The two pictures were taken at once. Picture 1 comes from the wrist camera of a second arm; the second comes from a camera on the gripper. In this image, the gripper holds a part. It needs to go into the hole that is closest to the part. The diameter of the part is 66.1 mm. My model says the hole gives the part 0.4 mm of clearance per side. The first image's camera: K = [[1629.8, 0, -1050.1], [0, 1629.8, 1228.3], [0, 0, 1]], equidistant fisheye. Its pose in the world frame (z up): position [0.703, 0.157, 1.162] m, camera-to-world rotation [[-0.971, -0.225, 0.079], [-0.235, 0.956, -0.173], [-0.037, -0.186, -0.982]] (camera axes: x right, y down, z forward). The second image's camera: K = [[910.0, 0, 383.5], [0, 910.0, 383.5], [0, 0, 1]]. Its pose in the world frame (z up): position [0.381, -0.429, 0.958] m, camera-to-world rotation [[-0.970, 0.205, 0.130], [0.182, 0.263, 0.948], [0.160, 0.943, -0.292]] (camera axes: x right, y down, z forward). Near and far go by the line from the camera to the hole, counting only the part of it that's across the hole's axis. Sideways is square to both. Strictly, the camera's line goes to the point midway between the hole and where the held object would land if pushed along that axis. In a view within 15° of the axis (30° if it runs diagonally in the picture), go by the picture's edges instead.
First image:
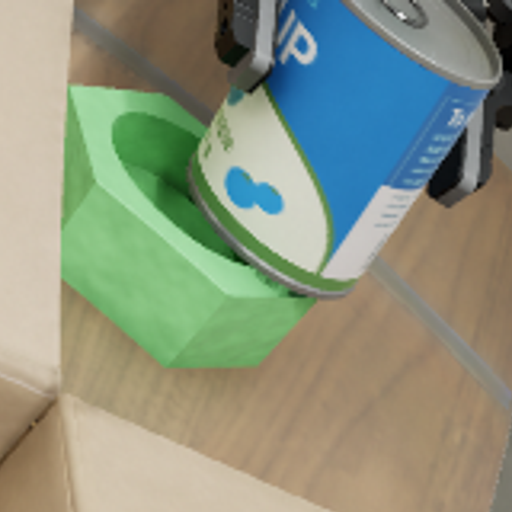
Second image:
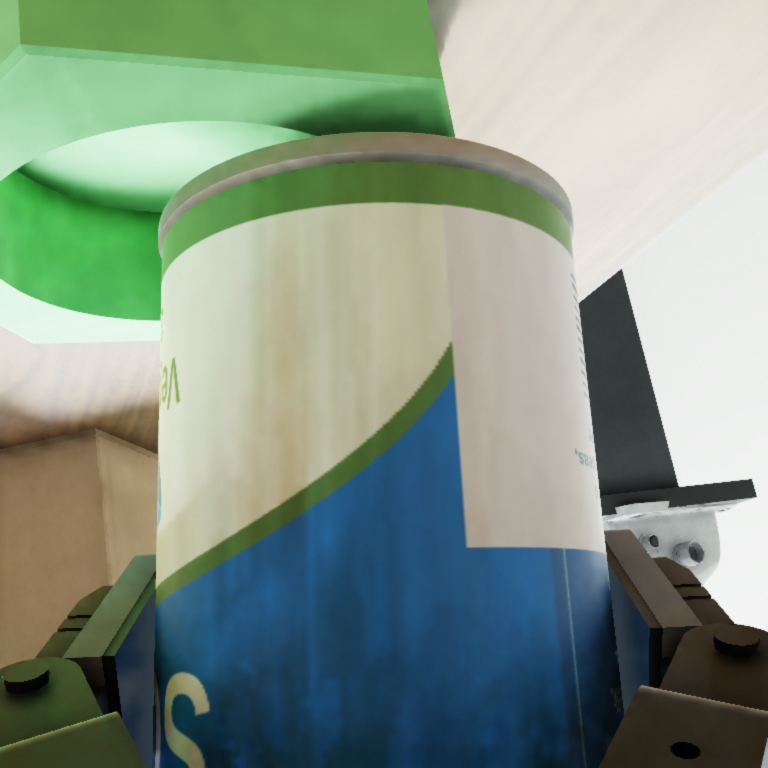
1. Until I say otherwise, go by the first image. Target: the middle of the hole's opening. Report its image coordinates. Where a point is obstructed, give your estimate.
x=197, y=187
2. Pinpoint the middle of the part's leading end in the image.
x=272, y=222
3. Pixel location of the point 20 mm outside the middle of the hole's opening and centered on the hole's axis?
x=227, y=147
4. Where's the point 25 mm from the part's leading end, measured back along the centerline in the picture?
x=305, y=171
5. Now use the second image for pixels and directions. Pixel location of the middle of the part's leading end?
x=366, y=238
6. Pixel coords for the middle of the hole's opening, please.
x=196, y=240
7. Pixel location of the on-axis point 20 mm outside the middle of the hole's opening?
x=209, y=354
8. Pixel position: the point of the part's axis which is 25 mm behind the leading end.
x=373, y=386
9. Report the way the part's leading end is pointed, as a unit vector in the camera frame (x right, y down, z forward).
[-0.05, -0.96, 0.27]
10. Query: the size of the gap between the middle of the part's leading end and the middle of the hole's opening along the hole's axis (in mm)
4.5
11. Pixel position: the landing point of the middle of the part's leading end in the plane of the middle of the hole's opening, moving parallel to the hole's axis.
x=362, y=214
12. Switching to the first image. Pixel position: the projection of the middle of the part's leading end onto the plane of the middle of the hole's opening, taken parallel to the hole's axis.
x=265, y=230
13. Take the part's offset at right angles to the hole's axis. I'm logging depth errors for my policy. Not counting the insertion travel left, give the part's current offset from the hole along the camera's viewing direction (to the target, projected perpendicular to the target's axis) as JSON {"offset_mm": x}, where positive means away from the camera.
{"offset_mm": 11.1}
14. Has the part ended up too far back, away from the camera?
Yes
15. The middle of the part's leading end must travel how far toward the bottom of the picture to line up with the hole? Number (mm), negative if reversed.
-25.3
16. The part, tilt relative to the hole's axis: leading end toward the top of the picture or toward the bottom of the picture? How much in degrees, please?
5 deg down
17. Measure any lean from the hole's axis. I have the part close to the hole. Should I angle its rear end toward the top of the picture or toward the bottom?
Bottom
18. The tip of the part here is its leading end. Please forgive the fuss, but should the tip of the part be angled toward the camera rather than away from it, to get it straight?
Yes
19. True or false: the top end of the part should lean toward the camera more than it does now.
False
